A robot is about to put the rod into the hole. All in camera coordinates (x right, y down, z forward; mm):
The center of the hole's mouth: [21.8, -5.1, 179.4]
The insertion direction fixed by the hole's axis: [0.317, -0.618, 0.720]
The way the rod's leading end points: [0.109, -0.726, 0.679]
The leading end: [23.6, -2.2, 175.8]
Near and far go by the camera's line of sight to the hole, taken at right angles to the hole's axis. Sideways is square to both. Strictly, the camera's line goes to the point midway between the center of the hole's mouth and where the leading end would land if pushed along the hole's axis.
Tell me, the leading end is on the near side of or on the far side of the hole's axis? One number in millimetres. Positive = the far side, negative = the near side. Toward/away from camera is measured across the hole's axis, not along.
-0.8
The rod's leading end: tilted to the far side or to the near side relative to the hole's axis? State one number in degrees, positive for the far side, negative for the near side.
-4
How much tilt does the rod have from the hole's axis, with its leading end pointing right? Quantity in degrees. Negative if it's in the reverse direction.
-13
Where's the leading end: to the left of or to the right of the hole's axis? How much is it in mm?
3.1 mm right
